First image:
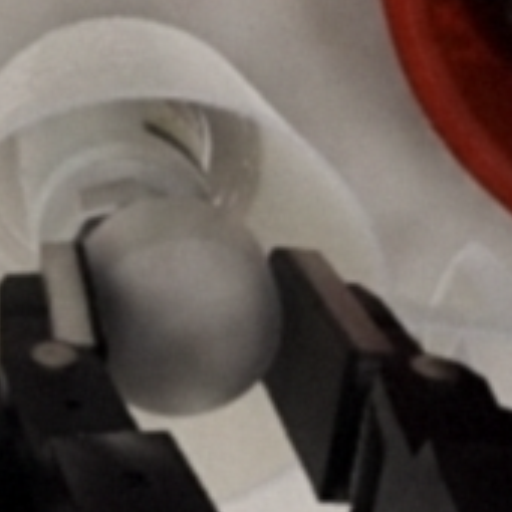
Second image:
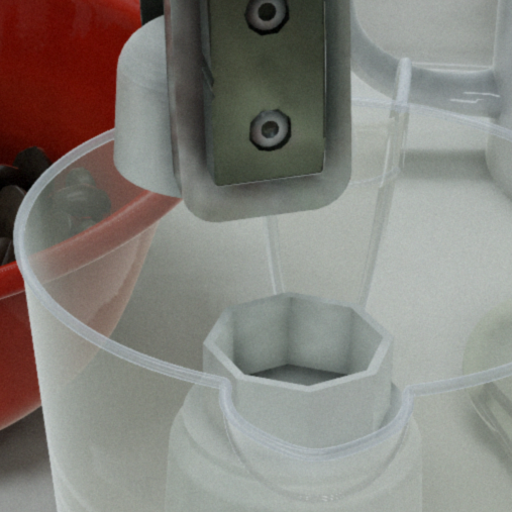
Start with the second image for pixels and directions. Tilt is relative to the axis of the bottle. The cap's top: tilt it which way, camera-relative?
Toward the camera.

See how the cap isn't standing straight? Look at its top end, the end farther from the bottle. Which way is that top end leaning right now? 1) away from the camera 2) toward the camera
1

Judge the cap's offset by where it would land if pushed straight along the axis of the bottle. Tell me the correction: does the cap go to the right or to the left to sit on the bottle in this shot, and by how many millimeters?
To the right, 9.1 millimeters

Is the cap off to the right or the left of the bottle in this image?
The left

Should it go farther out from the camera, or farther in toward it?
Farther in toward the camera, 2.7 mm.

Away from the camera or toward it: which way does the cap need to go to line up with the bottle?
toward

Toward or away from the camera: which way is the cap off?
Away from the camera

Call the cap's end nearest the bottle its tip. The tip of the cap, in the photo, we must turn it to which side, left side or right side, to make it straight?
left

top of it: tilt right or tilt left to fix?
right
